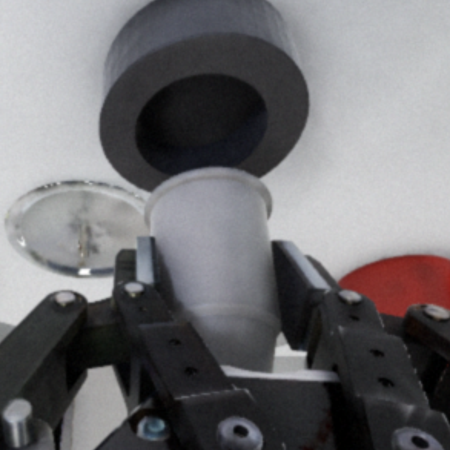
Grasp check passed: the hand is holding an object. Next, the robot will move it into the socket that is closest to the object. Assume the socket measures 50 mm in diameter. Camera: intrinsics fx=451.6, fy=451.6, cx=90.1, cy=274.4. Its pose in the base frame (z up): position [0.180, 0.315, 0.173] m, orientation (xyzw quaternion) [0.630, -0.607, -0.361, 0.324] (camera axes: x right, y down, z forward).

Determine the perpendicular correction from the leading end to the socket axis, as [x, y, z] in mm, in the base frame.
[12.6, 3.2, 0.0]
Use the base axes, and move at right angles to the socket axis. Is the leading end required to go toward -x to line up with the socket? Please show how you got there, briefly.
Move to the right ≈ 0.4 mm, along [0.27, -0.96, 0.00]
Move further from the camera ≈ -13.0 mm, along [-0.96, -0.27, 0.00]
x: 0.4 × 0.27 + -13.0 × -0.96 = 12.6 mm
Answer: no
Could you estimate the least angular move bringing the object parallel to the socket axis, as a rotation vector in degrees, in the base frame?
[0, 1, 0]
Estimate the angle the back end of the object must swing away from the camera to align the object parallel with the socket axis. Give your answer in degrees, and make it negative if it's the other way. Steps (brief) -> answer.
Leading end at (205, 208)
50 mm back along its center line: (215, 329)
If it were straight, that would be at (217, 328)
The difference has a component of 0.8 px further from the camera
At about 1.34 px/mm, that's 0.8 / 1.34 = 0.6 mm
Its back end leans asin(0.6 / 50) = 1° that way, so its leading end points nearer to the camera
Answer: -1
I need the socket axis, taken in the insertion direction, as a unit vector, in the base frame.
[0.00, 0.00, -1.00]
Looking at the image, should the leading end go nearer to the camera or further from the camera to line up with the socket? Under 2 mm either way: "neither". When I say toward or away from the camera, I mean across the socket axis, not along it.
nearer
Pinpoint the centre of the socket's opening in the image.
(199, 132)
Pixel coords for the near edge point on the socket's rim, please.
(194, 75)
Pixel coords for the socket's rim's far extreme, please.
(203, 177)
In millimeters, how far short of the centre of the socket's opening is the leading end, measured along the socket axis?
27.8 mm
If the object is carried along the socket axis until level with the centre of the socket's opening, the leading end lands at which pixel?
(200, 156)
